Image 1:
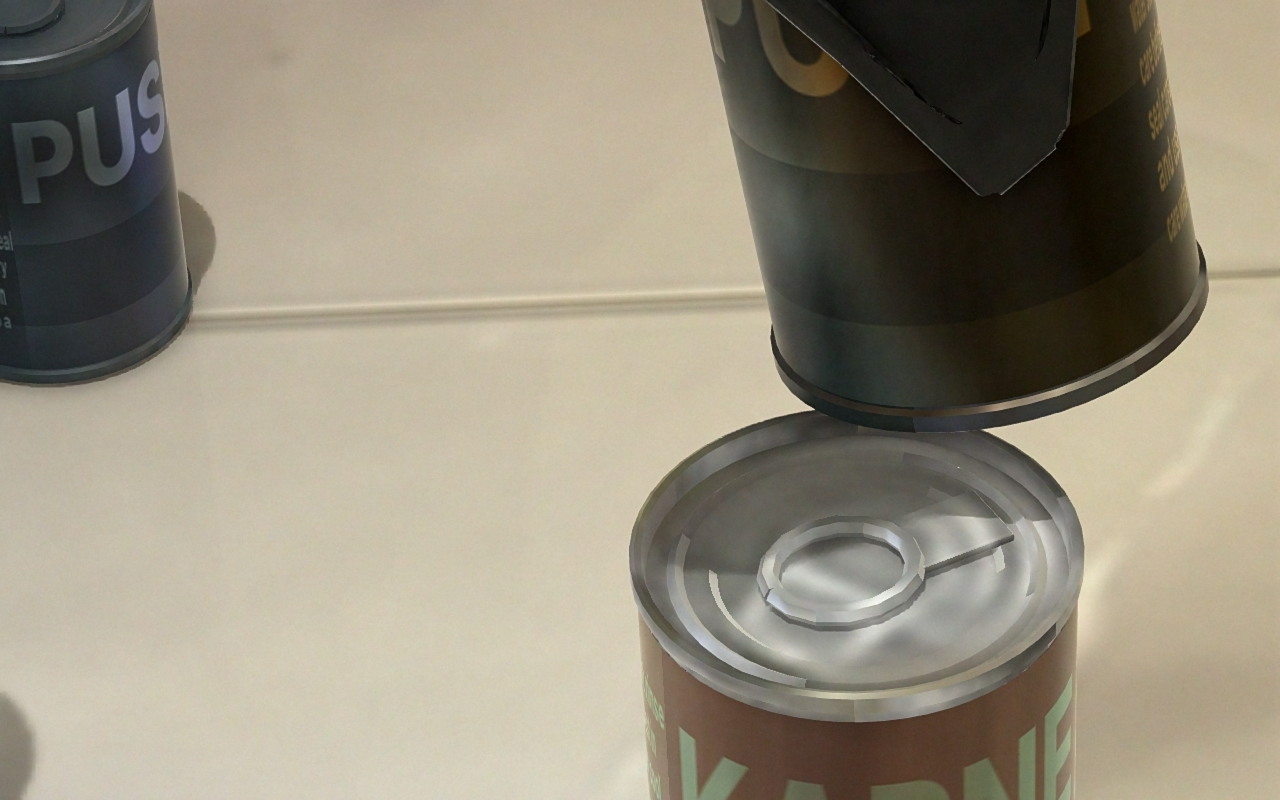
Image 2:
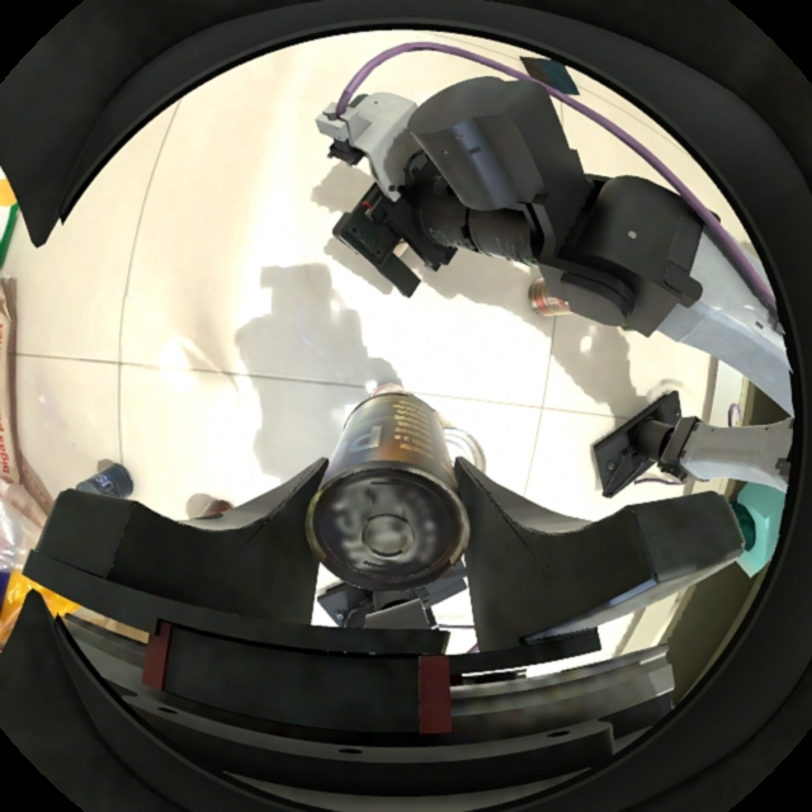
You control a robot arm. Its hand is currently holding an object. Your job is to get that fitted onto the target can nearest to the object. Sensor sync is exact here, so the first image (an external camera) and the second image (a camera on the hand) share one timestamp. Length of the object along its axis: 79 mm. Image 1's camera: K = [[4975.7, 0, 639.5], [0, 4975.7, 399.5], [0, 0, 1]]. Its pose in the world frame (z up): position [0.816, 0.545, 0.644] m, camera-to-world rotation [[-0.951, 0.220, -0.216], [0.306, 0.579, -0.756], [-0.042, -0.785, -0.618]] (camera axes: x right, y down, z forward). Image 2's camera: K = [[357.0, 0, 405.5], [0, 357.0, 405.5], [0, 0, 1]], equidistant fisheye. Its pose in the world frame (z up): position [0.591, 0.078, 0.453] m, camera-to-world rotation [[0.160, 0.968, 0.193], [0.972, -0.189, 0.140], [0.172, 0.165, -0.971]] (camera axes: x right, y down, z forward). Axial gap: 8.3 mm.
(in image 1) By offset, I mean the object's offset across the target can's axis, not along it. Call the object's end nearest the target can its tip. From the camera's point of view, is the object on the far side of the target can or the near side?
The far side
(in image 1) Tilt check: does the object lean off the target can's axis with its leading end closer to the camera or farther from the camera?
Closer
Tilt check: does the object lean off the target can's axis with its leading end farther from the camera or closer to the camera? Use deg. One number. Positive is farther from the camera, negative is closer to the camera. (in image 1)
-8
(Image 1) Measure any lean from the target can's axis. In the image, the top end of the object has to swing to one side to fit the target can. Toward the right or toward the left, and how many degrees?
Toward the right, 10°
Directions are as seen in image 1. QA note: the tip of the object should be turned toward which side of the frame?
Left
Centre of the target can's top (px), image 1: (856, 545)
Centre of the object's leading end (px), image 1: (990, 317)
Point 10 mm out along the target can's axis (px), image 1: (854, 479)
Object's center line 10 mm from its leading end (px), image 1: (976, 246)
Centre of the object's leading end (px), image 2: (393, 441)
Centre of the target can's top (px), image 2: (443, 472)
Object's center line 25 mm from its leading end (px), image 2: (392, 463)
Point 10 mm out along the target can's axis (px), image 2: (448, 478)
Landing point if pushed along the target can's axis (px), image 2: (391, 437)
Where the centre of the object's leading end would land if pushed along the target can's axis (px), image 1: (990, 371)
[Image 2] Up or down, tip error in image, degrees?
Up 8°
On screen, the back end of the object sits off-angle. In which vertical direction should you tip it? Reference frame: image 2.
Up
